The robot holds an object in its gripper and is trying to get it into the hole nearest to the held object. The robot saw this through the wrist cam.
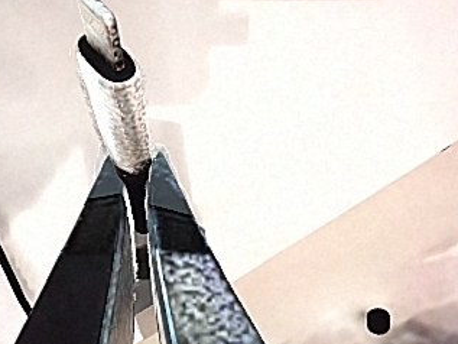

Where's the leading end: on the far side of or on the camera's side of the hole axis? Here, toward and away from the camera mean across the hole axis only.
camera's side
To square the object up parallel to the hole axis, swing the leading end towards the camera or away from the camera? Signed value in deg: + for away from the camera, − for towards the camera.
1
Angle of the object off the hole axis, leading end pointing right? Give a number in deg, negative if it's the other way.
0
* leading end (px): (144, 225)
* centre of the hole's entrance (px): (143, 261)
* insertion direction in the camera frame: [-0.04, 0.43, 0.90]
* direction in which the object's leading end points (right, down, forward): [-0.03, 0.43, 0.90]
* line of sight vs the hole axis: 25°
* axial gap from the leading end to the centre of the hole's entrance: 28 mm
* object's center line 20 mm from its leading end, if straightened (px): (132, 169)
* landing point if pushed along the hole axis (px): (154, 275)
